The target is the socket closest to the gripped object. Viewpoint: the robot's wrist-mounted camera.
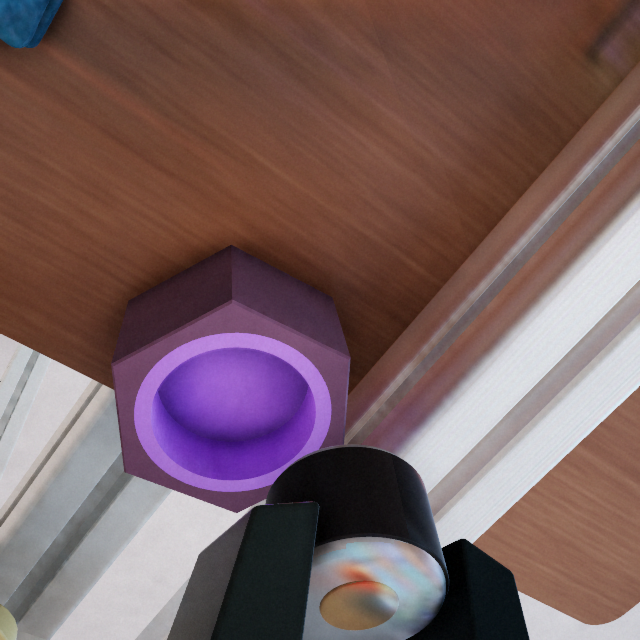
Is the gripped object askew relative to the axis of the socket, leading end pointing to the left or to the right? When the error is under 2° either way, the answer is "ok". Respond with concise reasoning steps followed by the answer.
Leading end at (345, 496)
20 mm back along its center line: (356, 582)
If it were straight, that would be at (362, 576)
The difference has a component of 6.3 px to the left
At about 5.61 px/mm, that's 6.3 / 5.61 = 1.1 mm
Its back end leans asin(1.1 / 20) = 3° that way, so its leading end points to the right
So: right
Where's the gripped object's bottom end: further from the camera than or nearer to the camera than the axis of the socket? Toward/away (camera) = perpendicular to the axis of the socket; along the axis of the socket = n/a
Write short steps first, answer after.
Leading end at (345, 496), socket at (234, 417)
Gap along the axis ≈ 27.2 mm
Pushed straight in, it lands at (327, 416)
Its miss has a component of 10.2 px further from the camera
Scale that way ≈ 3.43 px/mm
Offset = 10.2 / 3.43 = 3.0 mm
So: further
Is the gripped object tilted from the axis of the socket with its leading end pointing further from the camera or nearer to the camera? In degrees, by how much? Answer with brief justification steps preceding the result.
If it were straight, the gripped object would be seen about 44° from end-on
It's seen about 48° from end-on
Its back end leans 48 - 44 = 4° further from the camera, so its leading end points nearer to the camera
So: nearer, 4°
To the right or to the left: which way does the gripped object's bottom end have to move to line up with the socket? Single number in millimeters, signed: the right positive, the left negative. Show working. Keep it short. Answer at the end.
Leading end at (345, 496), socket at (234, 417)
Gap along the axis ≈ 27.2 mm
Pushed straight in, it lands at (327, 416)
Its miss has a component of 92.5 px to the right
Scale that way ≈ 4.26 px/mm
Offset = 92.5 / 4.26 = 21.7 mm
So: -21.7
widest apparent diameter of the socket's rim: 165 px
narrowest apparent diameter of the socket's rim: 132 px
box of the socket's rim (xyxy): [151, 347, 315, 480]
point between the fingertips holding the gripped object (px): (356, 531)
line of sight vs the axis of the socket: 37°
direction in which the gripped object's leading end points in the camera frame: [-0.07, -0.55, 0.83]
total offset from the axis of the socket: 21.9 mm
